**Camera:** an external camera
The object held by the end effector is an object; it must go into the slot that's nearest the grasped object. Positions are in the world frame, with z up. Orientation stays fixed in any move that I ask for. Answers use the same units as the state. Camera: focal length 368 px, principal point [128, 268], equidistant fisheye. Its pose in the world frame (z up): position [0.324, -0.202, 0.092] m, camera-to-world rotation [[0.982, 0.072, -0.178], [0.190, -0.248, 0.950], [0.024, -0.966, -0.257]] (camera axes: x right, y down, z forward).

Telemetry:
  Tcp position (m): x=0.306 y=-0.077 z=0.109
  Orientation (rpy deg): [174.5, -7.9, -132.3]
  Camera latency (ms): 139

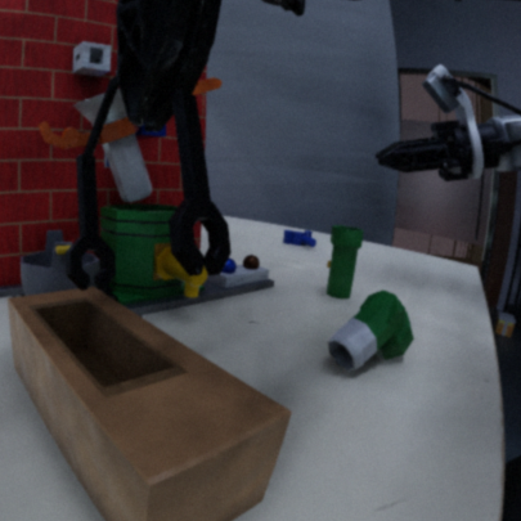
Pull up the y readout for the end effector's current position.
-0.077 m

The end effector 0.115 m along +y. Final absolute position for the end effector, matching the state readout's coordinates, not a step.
x=0.306 y=0.038 z=0.109
